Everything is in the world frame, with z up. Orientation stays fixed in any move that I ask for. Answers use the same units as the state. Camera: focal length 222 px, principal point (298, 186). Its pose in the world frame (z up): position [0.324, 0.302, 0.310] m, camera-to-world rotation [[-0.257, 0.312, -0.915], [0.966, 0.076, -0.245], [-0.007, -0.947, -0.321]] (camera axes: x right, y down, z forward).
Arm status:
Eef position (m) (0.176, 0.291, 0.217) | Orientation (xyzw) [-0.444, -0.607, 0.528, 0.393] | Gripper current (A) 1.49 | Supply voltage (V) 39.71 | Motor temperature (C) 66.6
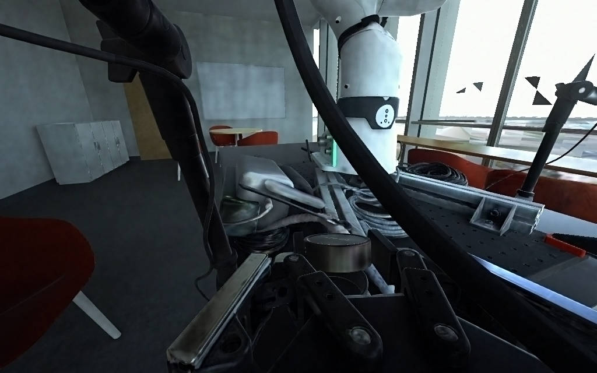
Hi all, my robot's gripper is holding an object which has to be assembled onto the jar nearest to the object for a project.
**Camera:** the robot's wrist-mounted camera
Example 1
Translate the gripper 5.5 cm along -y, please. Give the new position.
(0.176, 0.236, 0.217)
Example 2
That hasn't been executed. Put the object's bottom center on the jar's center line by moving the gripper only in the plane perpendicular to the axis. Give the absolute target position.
(0.176, 0.291, 0.217)
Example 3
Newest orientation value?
[-0.444, -0.607, 0.528, 0.393]
